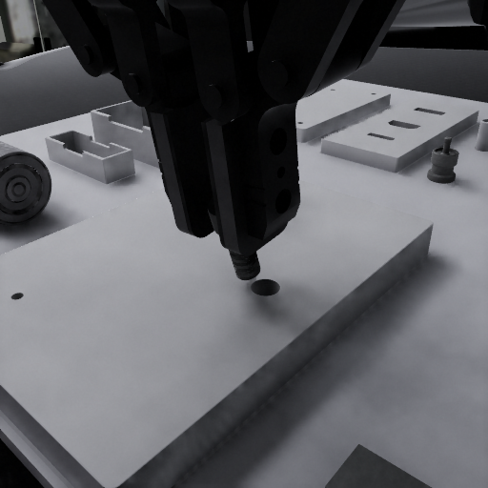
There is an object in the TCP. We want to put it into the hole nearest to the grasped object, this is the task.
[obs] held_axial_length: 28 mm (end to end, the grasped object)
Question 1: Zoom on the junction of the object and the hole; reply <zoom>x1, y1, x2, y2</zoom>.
<zoom>200, 220, 300, 320</zoom>
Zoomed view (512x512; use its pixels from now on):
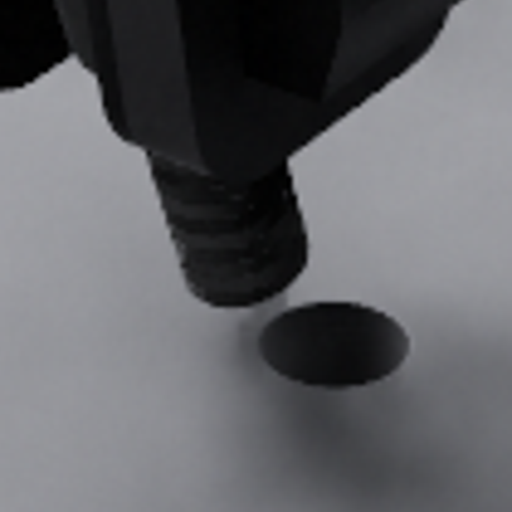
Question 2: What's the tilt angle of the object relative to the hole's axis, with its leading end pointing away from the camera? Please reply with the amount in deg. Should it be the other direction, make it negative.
12
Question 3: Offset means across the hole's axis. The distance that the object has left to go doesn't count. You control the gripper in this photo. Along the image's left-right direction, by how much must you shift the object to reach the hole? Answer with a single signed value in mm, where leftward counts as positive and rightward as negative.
-5.3 mm
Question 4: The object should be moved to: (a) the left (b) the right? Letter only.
b
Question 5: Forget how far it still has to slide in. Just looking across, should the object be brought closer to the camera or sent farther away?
closer
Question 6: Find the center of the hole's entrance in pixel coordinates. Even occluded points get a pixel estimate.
[334, 342]
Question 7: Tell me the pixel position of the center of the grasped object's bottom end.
[247, 264]
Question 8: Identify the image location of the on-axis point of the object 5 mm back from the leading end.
[230, 206]
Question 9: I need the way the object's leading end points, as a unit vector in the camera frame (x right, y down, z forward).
[0.20, 0.73, 0.66]
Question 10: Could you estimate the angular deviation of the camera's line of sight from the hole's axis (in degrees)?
55 deg
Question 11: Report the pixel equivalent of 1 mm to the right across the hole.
16.4
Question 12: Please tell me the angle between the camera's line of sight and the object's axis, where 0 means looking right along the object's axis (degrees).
46 deg
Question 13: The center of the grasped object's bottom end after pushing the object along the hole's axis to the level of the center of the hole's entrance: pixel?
[248, 318]
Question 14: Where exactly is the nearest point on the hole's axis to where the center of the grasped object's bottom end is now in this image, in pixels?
[335, 287]
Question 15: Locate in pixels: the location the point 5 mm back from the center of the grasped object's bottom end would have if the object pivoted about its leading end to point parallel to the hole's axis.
[246, 194]
